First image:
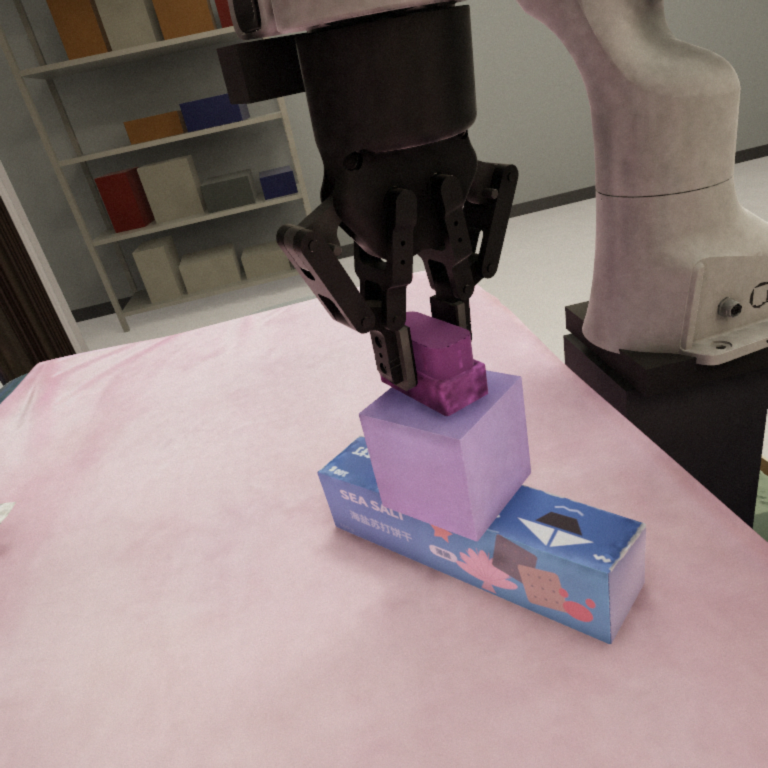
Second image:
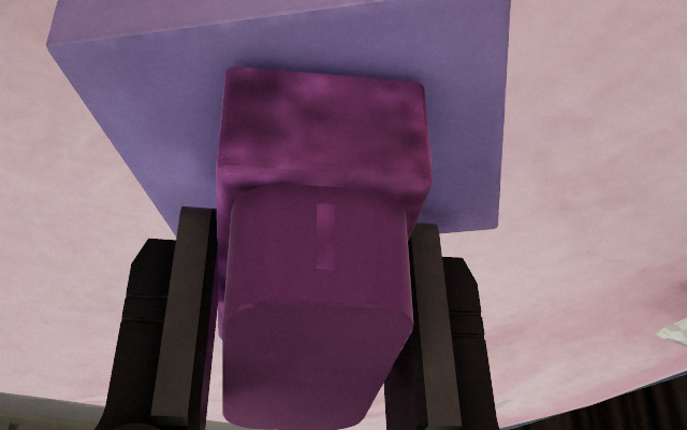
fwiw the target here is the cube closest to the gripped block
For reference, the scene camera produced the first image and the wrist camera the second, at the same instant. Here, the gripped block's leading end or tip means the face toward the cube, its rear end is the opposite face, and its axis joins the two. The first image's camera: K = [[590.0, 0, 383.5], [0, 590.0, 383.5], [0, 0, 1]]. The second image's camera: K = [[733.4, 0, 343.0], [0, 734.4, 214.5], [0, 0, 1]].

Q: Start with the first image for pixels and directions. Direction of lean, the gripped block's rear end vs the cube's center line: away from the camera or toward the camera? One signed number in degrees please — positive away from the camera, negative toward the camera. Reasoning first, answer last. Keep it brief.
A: Leading end at (432, 386)
30 mm back along its center line: (424, 340)
If it were straight, that would be at (423, 340)
The difference has a component of 0.5 px toward the camera
At about 0.73 px/mm, that's 0.5 / 0.73 = 0.7 mm
Its rear end leans asin(0.7 / 30) = 1° that way, so its leading end points away from the camera
Final answer: -1

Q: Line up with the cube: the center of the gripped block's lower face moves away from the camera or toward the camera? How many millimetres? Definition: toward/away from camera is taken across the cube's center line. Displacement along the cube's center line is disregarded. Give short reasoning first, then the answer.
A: The first image: leading end at (432, 386), cube at (440, 394)
The second image: leading end at (307, 188), cube at (309, 156)
Let g be the gap along the axis, d the offset away from the first image's camera, and s the offset to the right in the first image
s ≈ -4.0 mm
In the first image it looks 4.9 mm out along the axis: 0.87 g + 0.49 d = 4.9
In the second image it looks -0.2 mm across the axis (right is positive): -0.64 d - 0.77 s = -0.2
Solving: g = 2.7 mm, d = 5.1 mm
Final answer: toward, 5.1 mm

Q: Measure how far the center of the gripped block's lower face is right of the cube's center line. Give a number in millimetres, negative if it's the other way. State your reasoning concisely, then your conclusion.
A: Leading end at (432, 386), cube at (440, 394)
Gap along the axis ≈ 2.8 mm
Pushed straight on, it lands at (433, 391)
Its miss has a component of 7.0 px left
Scale that way ≈ 1.74 px/mm
Offset = 7.0 / 1.74 = 4.0 mm
Final answer: -4.0

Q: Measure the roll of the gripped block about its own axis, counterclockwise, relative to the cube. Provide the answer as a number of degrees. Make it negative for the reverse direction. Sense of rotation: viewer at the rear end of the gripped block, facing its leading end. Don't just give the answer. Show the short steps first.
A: Across its leading end, its midline runs from (411, 397) to (452, 376)
Matched to the cube, that would run from (416, 400) to (446, 374)
So it's rolled about 17° clockwise
Final answer: -17
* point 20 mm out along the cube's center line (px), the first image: (435, 363)
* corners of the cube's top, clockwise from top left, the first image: (356, 413), (425, 359), (524, 375), (460, 439)
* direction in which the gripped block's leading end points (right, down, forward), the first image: [0.18, 0.86, 0.48]
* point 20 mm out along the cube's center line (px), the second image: (307, 253)
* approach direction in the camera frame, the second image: [-0.01, -0.86, 0.51]
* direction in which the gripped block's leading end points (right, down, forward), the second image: [-0.01, -0.85, 0.53]
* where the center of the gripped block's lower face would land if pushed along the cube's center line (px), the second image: (307, 175)
